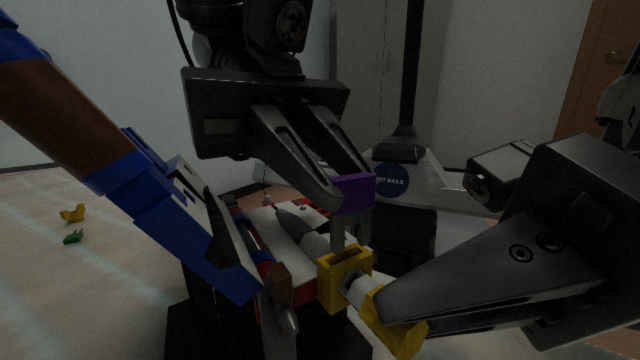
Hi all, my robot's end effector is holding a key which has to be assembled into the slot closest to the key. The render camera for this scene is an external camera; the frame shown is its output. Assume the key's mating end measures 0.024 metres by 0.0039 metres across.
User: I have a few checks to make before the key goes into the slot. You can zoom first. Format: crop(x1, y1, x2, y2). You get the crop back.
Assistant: crop(290, 140, 450, 300)
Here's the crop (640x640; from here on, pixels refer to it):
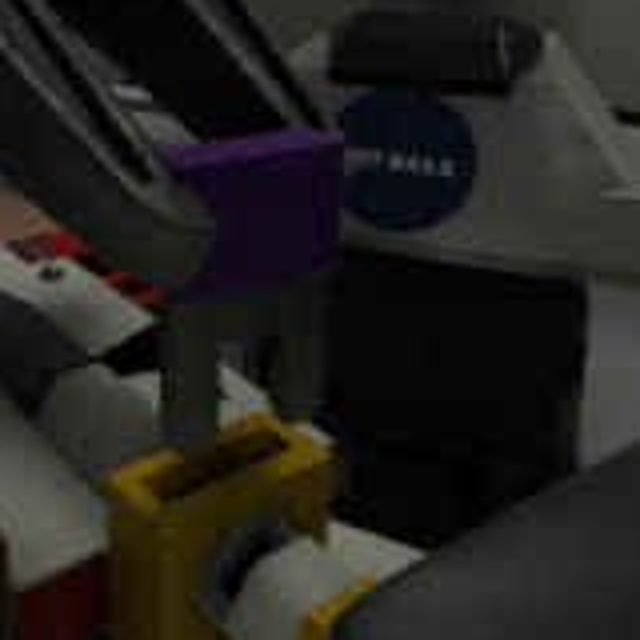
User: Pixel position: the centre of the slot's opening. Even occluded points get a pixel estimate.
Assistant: (219,462)
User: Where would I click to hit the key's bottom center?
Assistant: (242,436)
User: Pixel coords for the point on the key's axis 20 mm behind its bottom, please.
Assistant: (245,307)
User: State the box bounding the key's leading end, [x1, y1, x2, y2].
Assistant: [166, 410, 315, 463]
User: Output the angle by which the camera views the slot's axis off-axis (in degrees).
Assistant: 53.9
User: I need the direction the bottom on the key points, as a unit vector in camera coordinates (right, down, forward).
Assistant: [0.03, 0.96, 0.29]
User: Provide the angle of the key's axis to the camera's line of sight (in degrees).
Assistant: 55.0
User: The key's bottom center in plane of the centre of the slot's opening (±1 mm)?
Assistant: No
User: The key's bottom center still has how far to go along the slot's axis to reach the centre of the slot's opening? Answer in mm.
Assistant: 9.4 mm
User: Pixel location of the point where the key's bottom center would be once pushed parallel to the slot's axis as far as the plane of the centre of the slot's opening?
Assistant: (241,492)
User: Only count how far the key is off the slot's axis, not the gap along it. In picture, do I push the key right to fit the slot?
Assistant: No
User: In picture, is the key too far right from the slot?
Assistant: Yes
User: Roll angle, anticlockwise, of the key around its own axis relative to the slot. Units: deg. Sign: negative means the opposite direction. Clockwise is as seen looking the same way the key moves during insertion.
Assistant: -8.1
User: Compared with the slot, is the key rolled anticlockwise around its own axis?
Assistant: No
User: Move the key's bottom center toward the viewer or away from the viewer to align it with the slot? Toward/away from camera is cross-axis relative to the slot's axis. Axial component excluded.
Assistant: Away
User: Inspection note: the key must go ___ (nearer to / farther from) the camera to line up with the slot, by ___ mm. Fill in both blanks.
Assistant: Farther from, 6.6 mm
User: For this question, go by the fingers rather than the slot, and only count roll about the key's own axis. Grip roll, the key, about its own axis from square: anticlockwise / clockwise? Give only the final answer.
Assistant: Clockwise
